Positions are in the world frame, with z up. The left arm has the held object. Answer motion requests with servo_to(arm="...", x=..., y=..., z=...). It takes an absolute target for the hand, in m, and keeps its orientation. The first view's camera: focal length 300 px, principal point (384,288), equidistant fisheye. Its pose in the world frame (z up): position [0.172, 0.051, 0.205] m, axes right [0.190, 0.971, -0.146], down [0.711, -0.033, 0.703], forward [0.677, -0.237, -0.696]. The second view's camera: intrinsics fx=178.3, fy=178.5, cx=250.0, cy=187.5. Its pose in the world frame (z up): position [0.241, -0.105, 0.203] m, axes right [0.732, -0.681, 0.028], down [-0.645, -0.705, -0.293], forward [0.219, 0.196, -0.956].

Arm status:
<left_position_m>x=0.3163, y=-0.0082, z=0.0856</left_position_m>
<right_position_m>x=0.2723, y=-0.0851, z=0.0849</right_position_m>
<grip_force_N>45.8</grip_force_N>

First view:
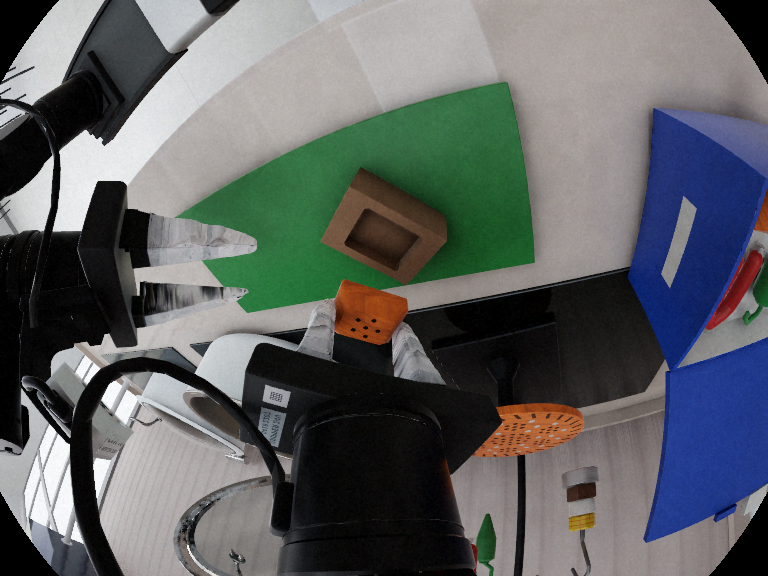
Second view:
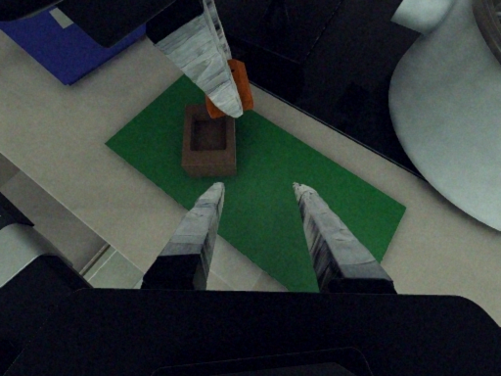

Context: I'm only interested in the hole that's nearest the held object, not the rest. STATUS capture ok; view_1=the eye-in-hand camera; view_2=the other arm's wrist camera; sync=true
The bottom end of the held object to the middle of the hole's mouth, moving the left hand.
servo_to(arm="left", x=0.2916, y=0.0014, z=0.0481)
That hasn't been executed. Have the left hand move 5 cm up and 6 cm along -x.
servo_to(arm="left", x=0.2563, y=-0.0082, z=0.1356)
